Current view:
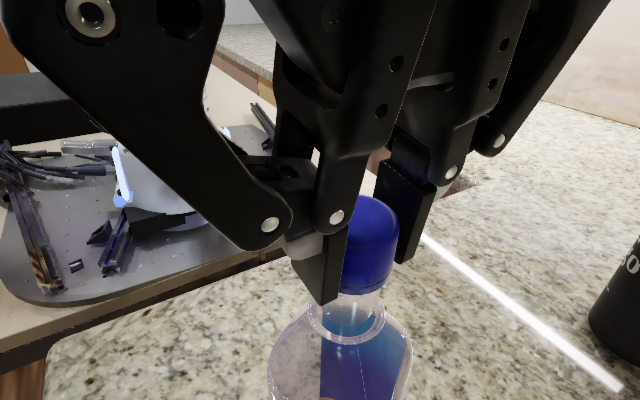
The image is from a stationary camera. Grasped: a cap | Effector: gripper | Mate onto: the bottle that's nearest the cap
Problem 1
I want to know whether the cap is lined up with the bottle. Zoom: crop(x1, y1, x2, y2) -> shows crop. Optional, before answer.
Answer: crop(280, 140, 430, 290)
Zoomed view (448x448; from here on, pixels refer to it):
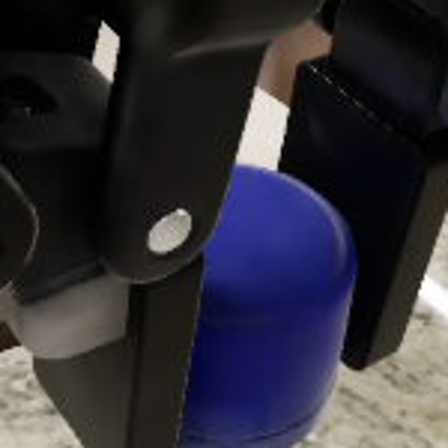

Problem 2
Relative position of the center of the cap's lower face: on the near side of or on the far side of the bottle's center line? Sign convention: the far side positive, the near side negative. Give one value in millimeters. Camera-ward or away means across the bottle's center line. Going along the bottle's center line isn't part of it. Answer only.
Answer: 0.3

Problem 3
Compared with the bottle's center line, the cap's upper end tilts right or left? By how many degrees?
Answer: Right, 1°

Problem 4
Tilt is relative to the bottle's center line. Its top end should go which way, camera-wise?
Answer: Away from the camera.

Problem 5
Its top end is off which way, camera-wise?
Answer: Toward the camera.

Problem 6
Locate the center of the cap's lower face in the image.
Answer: (213, 366)

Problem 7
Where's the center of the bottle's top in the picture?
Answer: (206, 409)

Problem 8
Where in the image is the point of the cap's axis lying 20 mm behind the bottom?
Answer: (226, 249)

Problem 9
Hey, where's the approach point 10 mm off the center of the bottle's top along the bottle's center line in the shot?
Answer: (212, 352)

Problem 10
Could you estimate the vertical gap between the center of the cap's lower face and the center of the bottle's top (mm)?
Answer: 7.3 mm

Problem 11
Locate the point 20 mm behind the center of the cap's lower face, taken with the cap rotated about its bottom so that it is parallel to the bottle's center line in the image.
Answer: (225, 241)

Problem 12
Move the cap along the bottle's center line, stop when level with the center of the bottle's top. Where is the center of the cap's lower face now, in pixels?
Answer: (209, 407)

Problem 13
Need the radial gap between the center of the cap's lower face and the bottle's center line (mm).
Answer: 0.5 mm
